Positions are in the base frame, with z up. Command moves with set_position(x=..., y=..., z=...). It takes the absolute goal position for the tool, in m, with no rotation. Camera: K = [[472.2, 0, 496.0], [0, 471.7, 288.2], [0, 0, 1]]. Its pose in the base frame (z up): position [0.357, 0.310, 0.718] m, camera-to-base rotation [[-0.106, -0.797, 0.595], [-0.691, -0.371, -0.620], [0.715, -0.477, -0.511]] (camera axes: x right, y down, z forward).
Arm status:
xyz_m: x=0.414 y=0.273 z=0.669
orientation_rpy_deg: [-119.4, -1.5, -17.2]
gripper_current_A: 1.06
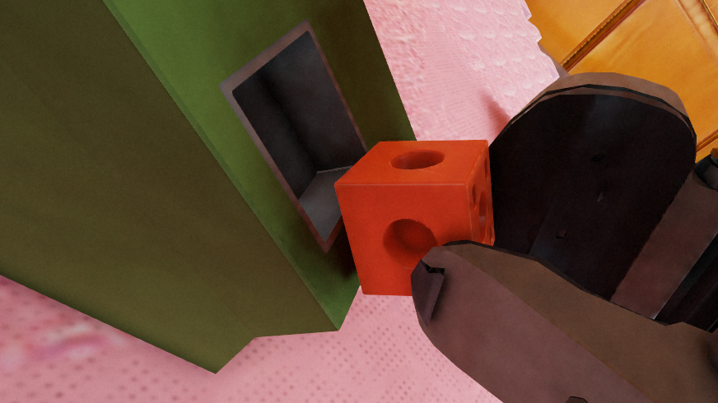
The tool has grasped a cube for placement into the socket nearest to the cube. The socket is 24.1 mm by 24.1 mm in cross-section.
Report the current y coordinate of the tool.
0.273 m

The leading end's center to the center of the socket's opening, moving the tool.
set_position(x=0.420, y=0.286, z=0.673)
